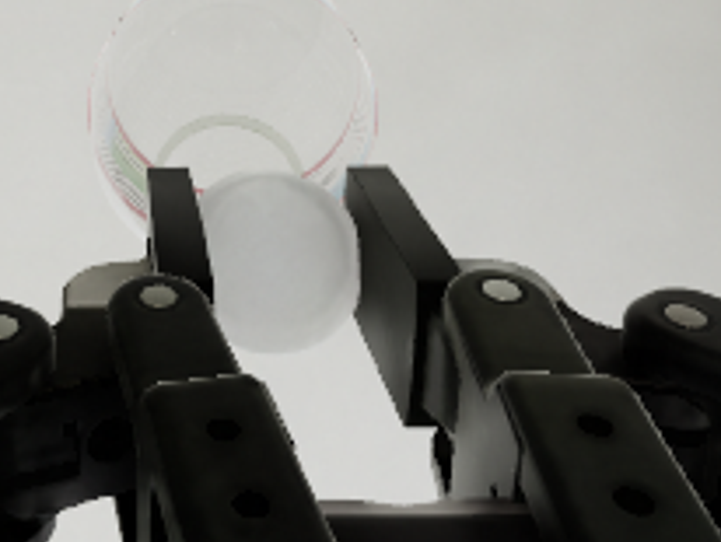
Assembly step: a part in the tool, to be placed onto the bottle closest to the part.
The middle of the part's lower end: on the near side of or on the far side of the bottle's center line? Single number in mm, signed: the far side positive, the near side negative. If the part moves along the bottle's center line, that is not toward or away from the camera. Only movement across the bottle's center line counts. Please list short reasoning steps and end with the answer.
Leading end at (263, 256), bottle at (227, 212)
Gap along the axis ≈ 6.0 mm
Pushed straight on, it lands at (262, 240)
Its miss has a component of 28.3 px to the far side
Scale that way ≈ 5.61 px/mm
Offset = 28.3 / 5.61 = 5.0 mm
Answer: 5.0
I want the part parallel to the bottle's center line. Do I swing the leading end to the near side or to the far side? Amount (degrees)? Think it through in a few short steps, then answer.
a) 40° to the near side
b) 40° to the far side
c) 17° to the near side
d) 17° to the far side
Leading end at (263, 256)
10 mm back along its center line: (274, 263)
If it were straight, that would be at (265, 283)
The difference has a component of 18.5 px to the near side
At about 6.12 px/mm, that's 18.5 / 6.12 = 3.0 mm
Its rear end leans asin(3.0 / 10) = 17° that way, so its leading end points to the far side
Answer: c
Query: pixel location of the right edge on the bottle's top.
(294, 213)
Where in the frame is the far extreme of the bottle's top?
(228, 274)
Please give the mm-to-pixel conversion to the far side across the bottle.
5.6
